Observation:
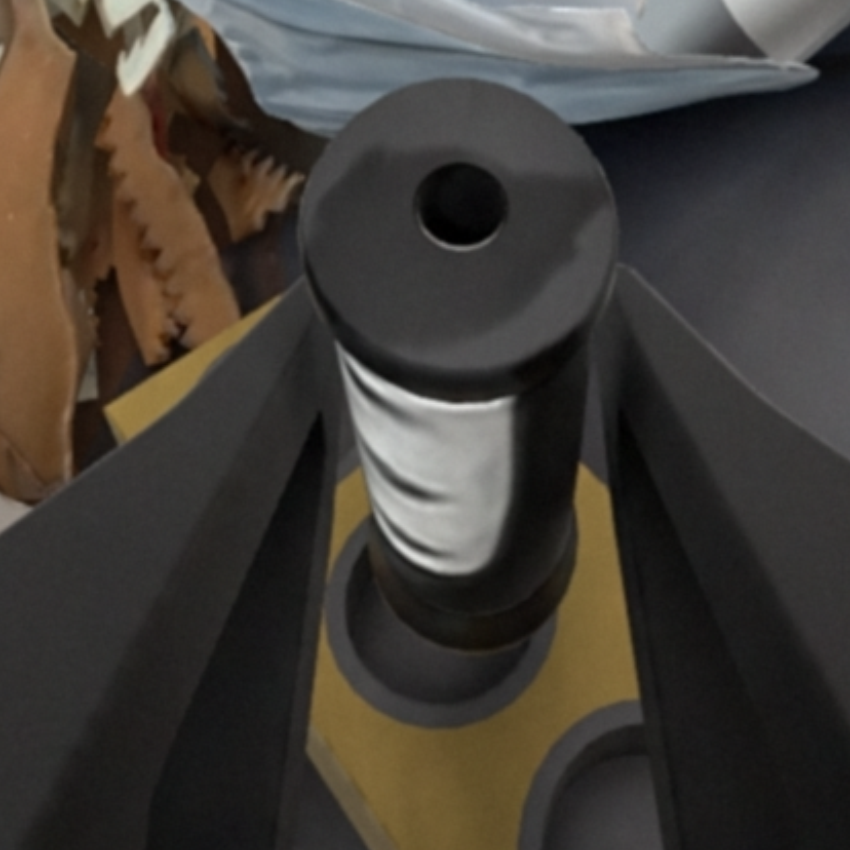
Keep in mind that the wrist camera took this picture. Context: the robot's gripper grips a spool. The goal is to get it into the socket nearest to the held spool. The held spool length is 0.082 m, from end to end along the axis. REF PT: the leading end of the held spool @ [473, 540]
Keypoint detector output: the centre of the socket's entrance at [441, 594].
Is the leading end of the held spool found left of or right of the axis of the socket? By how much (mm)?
Right, 5.1 mm
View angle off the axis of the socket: 23°

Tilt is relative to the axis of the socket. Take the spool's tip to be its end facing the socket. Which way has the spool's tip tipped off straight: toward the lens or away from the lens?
Away from the lens, by 8°.

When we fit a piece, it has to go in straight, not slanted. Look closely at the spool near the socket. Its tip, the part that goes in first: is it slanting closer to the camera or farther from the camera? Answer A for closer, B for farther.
B

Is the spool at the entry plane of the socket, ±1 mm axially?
No
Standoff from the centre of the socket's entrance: 31.0 mm
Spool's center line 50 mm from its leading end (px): [468, 381]
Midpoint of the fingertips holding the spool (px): [468, 311]
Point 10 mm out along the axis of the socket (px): [439, 566]

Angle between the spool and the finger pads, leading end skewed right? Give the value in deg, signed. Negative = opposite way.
0

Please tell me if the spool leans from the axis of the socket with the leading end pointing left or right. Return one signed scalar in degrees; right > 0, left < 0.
0
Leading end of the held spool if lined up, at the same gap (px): [435, 499]

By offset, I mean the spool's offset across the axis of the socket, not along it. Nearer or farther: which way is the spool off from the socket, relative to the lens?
Nearer

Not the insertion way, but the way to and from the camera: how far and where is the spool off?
6.3 mm too close to the camera
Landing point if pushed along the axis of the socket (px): [475, 633]
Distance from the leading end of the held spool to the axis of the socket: 8.1 mm
